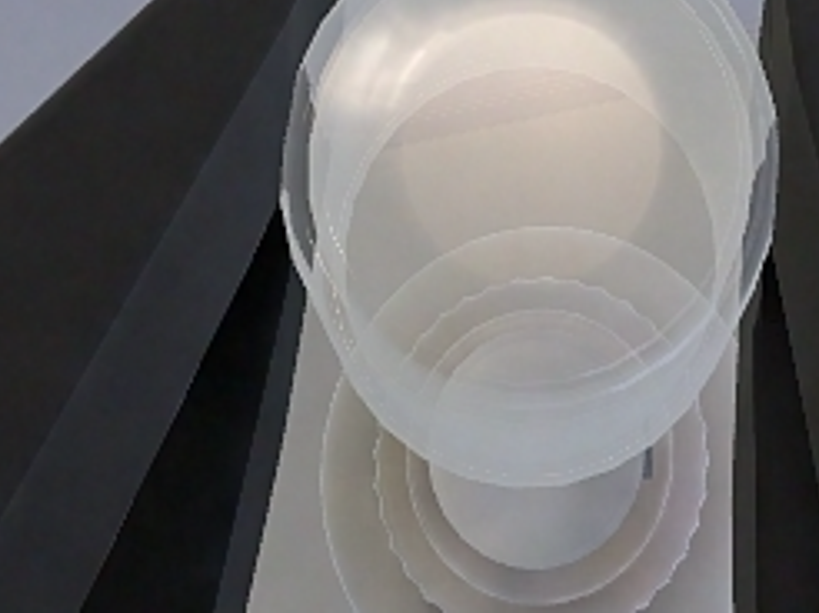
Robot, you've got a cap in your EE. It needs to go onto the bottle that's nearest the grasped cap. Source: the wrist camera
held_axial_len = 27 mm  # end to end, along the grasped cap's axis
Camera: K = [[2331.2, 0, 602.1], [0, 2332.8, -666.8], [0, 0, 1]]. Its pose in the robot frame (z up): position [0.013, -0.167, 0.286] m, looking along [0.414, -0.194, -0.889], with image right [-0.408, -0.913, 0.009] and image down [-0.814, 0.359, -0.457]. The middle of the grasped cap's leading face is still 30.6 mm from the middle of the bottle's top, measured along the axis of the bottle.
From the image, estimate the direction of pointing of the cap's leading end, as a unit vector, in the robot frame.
[-0.06, 0.05, -1.00]
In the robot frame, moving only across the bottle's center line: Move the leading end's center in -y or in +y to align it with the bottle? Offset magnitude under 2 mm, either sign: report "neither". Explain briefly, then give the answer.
Move right ≈ -0.1 mm, along [-0.41, -0.91, 0.00]
Move down in the image ≈ 7.9 mm, along [-0.91, 0.41, 0.00]
y: -0.1 × -0.91 + 7.9 × 0.41 = 3.3 mm
Answer: +y
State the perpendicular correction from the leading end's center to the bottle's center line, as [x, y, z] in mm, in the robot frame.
[-7.1, 3.3, 0.0]
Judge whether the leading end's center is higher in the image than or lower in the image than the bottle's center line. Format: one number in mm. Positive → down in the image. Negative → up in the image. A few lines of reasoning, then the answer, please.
Leading end at x=530, y=258, bottle at x=536, y=445
Gap along the axis ≈ 30.6 mm
Pushed straight on, it lands at x=539, y=308
Its miss has a component of 137.1 px up in the image
Scale that way ≈ 17.43 px/mm
Offset = 137.1 / 17.43 = 7.9 mm
Answer: -7.9
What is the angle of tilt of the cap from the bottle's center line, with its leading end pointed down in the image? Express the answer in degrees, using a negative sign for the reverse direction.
+4
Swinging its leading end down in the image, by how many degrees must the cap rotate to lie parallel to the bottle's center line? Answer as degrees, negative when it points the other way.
-4
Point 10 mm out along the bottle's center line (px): x=533, y=439
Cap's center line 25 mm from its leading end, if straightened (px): x=519, y=196
